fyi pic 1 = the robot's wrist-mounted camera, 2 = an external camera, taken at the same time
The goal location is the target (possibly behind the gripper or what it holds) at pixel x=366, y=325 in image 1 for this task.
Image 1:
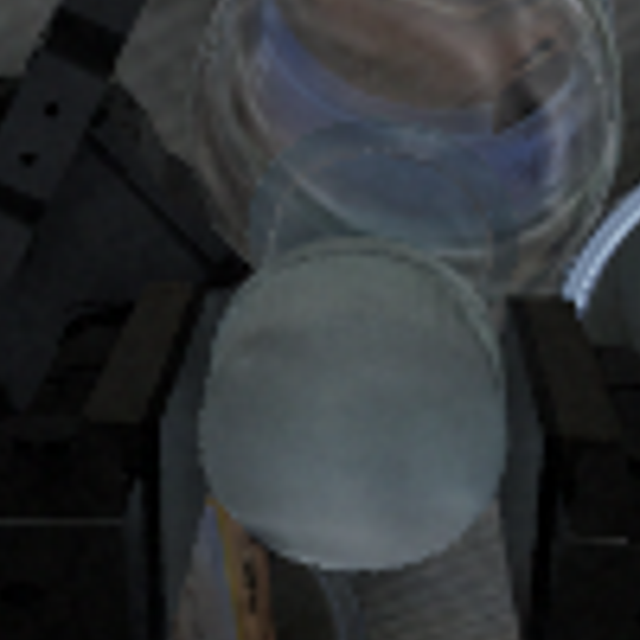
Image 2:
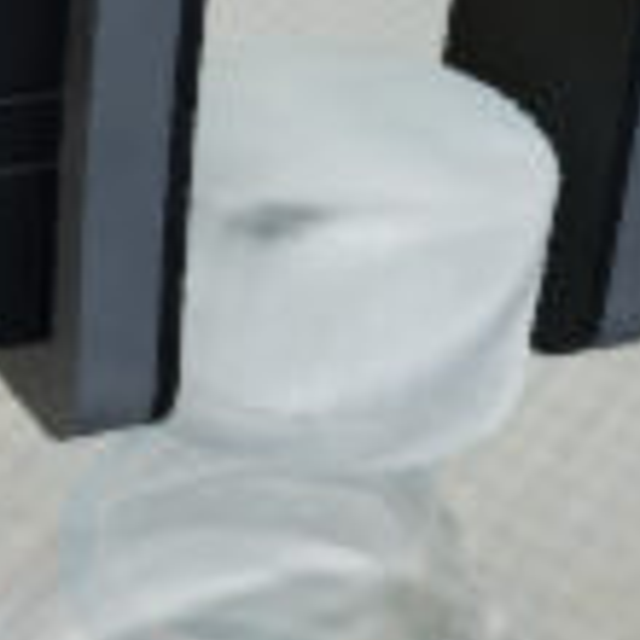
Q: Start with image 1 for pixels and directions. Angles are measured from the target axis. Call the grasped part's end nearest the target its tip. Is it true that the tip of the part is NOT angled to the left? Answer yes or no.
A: no
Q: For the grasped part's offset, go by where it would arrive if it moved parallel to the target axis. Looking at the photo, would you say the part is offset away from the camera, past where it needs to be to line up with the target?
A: Yes
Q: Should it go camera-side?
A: Yes.
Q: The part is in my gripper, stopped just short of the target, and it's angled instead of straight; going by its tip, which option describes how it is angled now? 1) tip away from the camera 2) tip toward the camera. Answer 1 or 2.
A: 1
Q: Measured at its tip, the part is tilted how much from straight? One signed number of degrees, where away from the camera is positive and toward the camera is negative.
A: +10°
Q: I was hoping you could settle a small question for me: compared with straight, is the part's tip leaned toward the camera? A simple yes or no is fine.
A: No
